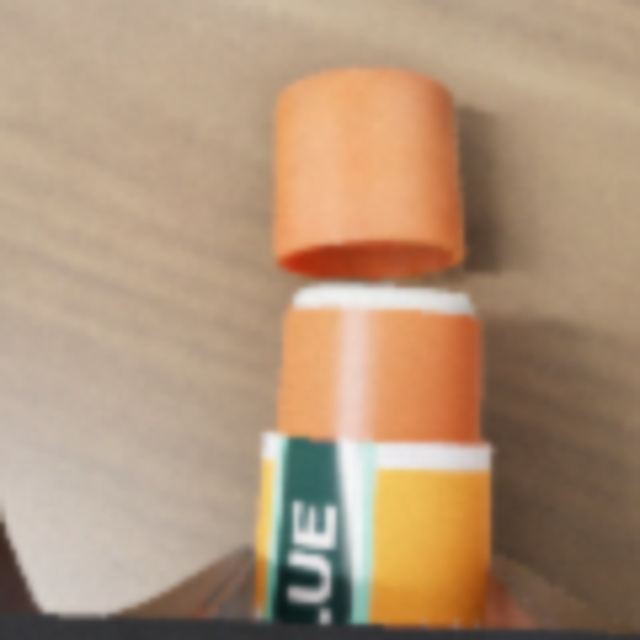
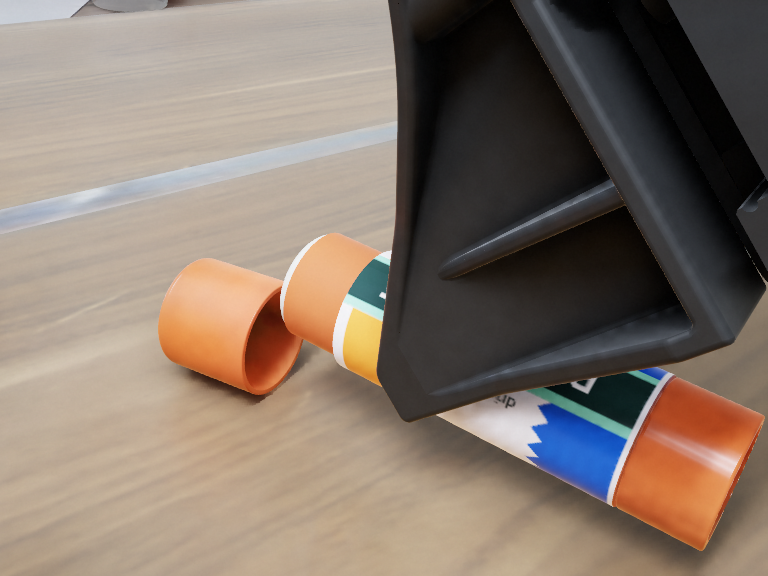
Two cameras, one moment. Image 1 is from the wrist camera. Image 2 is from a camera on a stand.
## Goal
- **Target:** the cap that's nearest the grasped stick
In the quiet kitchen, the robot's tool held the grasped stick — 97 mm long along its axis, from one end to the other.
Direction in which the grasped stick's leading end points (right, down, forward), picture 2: [-0.82, -0.38, 0.42]
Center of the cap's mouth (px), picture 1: [370, 261]
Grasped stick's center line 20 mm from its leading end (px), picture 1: [377, 468]
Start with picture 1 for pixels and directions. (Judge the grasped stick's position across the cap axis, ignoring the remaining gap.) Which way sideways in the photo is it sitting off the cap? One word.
right
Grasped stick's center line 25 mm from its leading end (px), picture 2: [402, 324]
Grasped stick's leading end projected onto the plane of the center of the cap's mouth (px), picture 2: [281, 271]
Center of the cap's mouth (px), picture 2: [276, 339]
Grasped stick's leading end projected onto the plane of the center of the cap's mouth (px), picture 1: [382, 233]
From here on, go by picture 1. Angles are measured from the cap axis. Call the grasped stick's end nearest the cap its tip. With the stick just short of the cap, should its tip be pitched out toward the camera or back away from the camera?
Back away from the camera
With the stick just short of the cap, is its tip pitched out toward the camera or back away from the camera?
Out toward the camera
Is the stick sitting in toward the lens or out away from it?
in
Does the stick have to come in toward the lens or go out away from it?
out
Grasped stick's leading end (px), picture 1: [384, 294]
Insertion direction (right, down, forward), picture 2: [-0.88, -0.27, 0.40]
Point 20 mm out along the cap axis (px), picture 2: [349, 365]
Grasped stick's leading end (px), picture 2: [309, 280]
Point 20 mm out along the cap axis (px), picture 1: [375, 413]
